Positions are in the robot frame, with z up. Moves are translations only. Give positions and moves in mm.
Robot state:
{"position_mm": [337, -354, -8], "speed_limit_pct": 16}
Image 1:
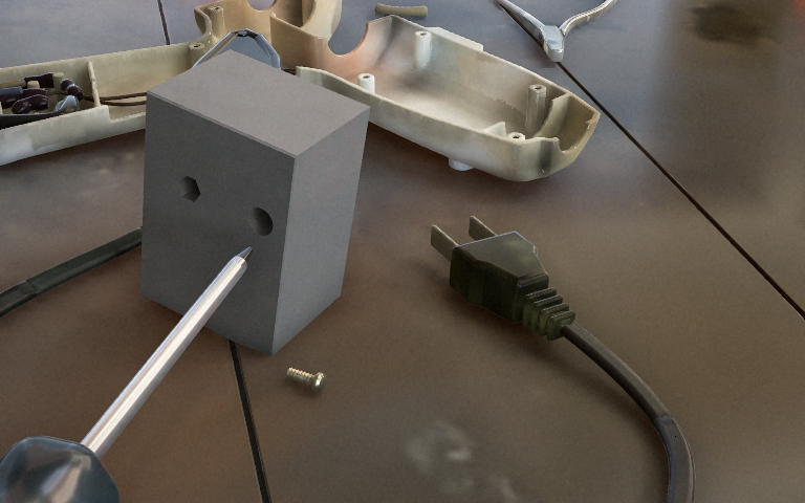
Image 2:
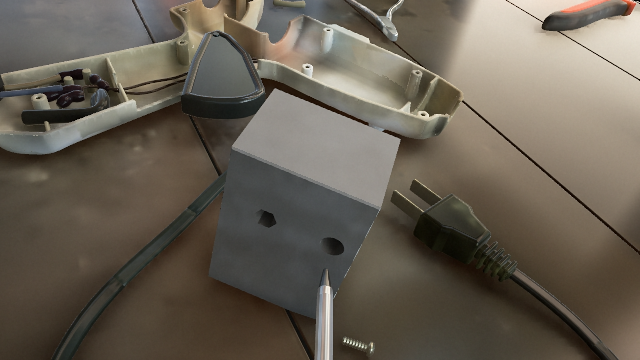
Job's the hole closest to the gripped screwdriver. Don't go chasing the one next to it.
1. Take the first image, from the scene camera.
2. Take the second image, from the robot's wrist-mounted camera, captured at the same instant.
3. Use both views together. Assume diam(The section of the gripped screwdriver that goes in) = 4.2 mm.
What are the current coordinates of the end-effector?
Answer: [337, -354, -8]
